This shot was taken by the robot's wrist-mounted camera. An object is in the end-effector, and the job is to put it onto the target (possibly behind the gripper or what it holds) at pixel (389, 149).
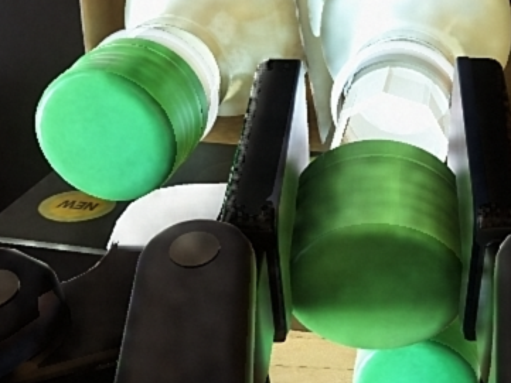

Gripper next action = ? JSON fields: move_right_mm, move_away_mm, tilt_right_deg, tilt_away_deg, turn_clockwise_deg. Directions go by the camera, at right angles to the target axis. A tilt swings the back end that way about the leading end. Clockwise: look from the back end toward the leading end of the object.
{"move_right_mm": -0.3, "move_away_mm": -0.3, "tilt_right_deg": -8, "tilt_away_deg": -12, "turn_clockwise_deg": 0}
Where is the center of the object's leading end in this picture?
[378, 207]
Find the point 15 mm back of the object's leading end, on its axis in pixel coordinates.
[376, 281]
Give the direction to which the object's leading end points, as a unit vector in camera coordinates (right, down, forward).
[-0.01, -0.63, 0.77]
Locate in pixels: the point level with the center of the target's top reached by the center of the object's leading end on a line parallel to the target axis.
[390, 151]
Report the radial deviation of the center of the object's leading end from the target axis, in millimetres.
0.5 mm
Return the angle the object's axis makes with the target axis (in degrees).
14°
